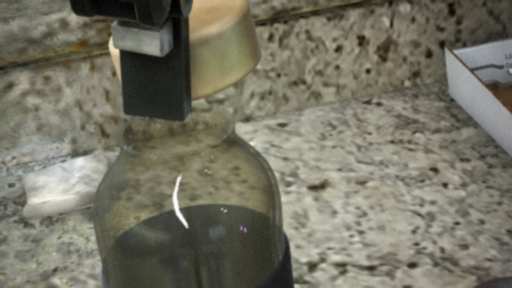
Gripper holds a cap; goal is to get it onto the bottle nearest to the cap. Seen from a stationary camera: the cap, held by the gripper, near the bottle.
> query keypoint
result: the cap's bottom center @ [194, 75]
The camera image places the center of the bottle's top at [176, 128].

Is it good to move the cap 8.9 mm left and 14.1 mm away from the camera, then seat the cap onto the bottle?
Not yet. That move goes the wrong way. Swing the cap's top 8.8° right and 3.1° toward the camera, pivoting on its bottom. Shift the cap 8.9 mm left and 14.1 mm toward the camera. Then guide it straight on.
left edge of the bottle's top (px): [115, 137]
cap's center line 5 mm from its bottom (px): [190, 62]
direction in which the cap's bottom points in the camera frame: [0.26, 0.87, 0.41]
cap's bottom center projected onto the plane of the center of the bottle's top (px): [199, 107]
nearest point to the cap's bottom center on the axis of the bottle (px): [171, 95]
